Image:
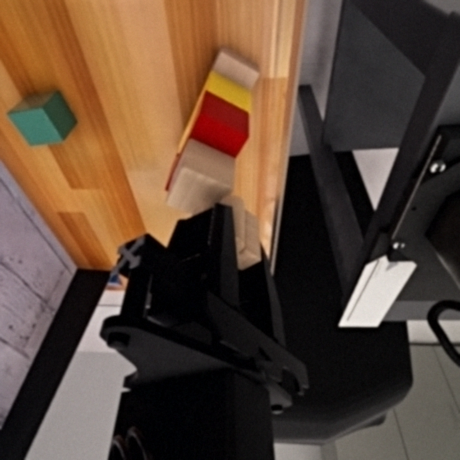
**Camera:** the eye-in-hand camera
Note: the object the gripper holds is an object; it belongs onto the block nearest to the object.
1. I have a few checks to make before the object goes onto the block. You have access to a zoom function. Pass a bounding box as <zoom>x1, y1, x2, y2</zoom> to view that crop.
<zoom>150, 130, 370, 350</zoom>
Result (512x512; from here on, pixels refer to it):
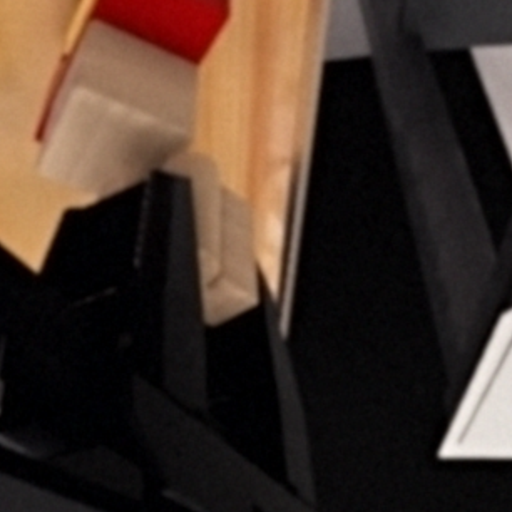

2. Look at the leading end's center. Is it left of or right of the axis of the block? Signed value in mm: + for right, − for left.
15

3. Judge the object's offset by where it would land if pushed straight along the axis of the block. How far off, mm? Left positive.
-15 mm

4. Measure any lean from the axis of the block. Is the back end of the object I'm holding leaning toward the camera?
No.

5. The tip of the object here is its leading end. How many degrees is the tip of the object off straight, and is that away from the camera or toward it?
2°, toward the camera
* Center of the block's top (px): [112, 158]
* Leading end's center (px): [177, 197]
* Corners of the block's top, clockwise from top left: [73, 88], [197, 139], [144, 217], [32, 176]
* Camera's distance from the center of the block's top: 16.2 cm
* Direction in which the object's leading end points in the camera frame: [0.04, -0.77, 0.64]
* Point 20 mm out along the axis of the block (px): [101, 222]
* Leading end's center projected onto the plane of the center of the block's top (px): [179, 165]
